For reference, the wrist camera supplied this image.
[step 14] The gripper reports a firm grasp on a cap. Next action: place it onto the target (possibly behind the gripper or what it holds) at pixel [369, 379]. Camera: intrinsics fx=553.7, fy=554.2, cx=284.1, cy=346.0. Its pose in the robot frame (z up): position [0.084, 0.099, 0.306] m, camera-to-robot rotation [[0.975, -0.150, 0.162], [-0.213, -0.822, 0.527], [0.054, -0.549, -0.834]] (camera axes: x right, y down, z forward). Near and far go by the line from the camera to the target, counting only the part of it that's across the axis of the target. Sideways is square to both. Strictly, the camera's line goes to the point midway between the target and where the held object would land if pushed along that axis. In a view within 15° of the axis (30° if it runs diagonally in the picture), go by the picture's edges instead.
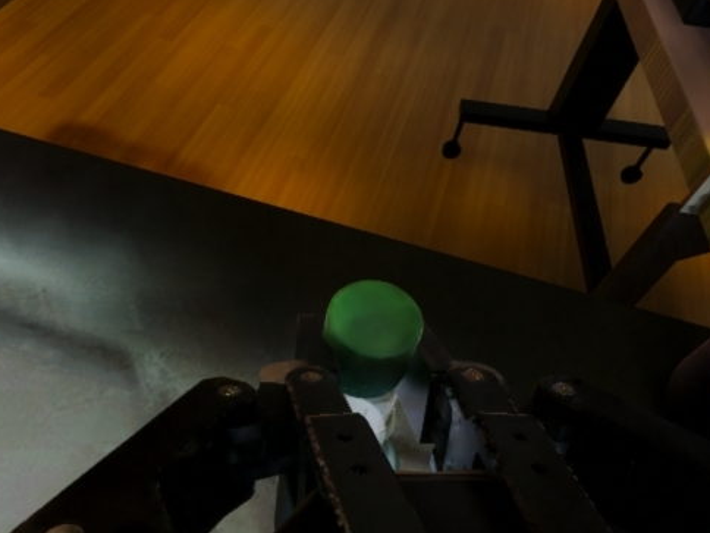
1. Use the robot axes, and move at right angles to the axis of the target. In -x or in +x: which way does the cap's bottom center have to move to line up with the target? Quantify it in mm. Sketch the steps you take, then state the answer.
Move right ≈ 4.0 mm, along [0.84, -0.54, 0.00]
Move away from the camera ≈ 0.1 mm, along [0.54, 0.84, 0.00]
x: 4.0 × 0.84 + 0.1 × 0.54 = 3.4 mm
Final answer: +x, 3.4 mm
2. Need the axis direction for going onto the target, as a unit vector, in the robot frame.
[0.00, 0.00, -1.00]
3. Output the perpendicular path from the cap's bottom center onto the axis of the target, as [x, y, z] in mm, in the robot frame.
[3.4, -2.1, 0.0]
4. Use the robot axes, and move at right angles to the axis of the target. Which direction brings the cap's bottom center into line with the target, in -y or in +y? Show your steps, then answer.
Move right ≈ 4.0 mm, along [0.84, -0.54, 0.00]
Move away from the camera ≈ 0.1 mm, along [0.54, 0.84, 0.00]
y: 4.0 × -0.54 + 0.1 × 0.84 = -2.1 mm
Final answer: -y
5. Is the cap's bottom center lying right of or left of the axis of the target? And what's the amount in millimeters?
Left, 4.0 mm
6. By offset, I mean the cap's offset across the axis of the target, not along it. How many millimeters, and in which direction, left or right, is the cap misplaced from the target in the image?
4.0 mm, left
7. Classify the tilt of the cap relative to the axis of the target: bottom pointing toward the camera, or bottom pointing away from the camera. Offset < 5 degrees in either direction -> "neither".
neither
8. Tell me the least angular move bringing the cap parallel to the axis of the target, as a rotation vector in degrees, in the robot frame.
[-1, 1, 0]
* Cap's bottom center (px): (361,361)
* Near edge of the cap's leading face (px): (349,396)
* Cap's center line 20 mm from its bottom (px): (374,322)
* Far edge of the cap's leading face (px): (373,328)
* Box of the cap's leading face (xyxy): [319, 325, 404, 399]
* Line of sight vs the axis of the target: 32 degrees
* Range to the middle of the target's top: 17.0 cm
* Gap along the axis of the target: 8.5 mm
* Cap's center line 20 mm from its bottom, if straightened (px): (374,320)
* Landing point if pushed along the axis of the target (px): (357,375)
